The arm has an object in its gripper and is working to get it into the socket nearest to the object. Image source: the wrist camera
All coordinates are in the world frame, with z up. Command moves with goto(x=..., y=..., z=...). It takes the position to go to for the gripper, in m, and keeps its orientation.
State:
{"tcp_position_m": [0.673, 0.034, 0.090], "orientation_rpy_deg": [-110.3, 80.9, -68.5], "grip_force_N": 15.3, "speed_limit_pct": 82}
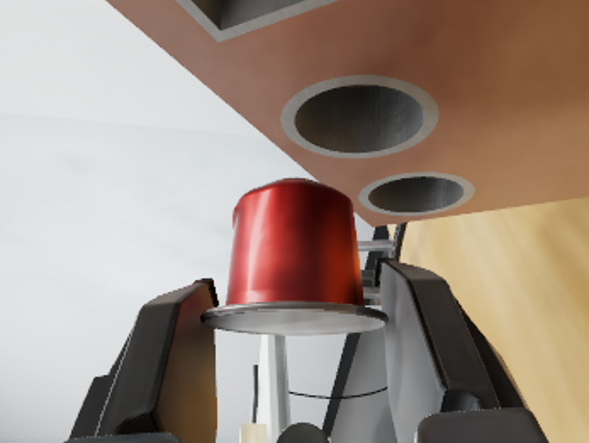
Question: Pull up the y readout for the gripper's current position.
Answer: 0.034
